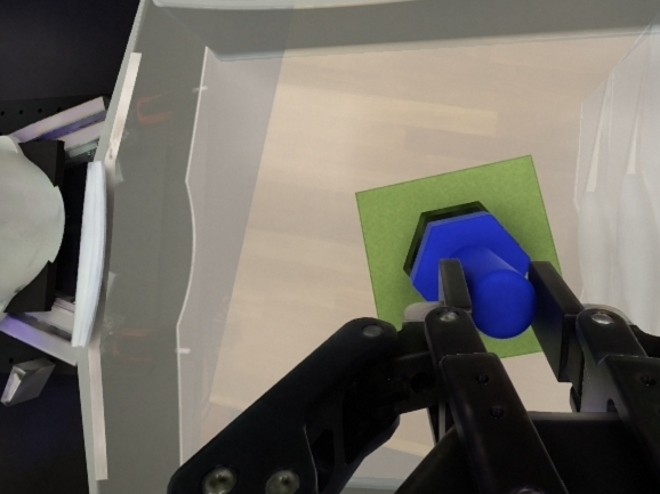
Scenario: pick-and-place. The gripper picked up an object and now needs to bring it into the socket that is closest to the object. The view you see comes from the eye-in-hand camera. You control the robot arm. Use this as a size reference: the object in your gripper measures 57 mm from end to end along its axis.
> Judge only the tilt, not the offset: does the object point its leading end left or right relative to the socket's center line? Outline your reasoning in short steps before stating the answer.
Leading end at (465,265)
50 mm back along its center line: (499,300)
If it were straight, that would be at (466,268)
The difference has a component of 32.2 px right
At about 3.1 px/mm, that's 32.2 / 3.1 = 10.4 mm
Its rear end leans asin(10.4 / 50) = 12° that way, so its leading end points left
Answer: Left
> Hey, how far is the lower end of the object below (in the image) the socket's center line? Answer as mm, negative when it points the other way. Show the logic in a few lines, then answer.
Leading end at (465,265), socket at (460,257)
Gap along the axis ≈ 8.6 mm
Pushed straight in, it lands at (465,264)
Its miss has a component of 6.8 px down in the image
Scale that way ≈ 2.25 px/mm
Offset = 6.8 / 2.25 = 3.0 mm
Answer: 3.0
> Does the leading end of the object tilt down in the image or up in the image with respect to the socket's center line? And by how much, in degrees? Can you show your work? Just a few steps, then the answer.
Leading end at (465,265)
50 mm back along its center line: (499,300)
If it were straight, that would be at (466,268)
The difference has a component of 31.8 px down in the image
At about 3.11 px/mm, that's 31.8 / 3.11 = 10.2 mm
Its rear end leans asin(10.2 / 50) = 12° that way, so its leading end points up in the image
Answer: Up, 12 degrees
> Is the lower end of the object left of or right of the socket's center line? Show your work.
Leading end at (465,265), socket at (460,257)
Gap along the axis ≈ 8.6 mm
Pushed straight in, it lands at (465,264)
Its miss has a component of 4.3 px right
Scale that way ≈ 2.24 px/mm
Offset = 4.3 / 2.24 = 1.9 mm
Answer: Right
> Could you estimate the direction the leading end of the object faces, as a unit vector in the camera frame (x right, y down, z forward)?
[-0.06, -0.05, 1.00]
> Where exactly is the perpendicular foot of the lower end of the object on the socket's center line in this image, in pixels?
(460,258)
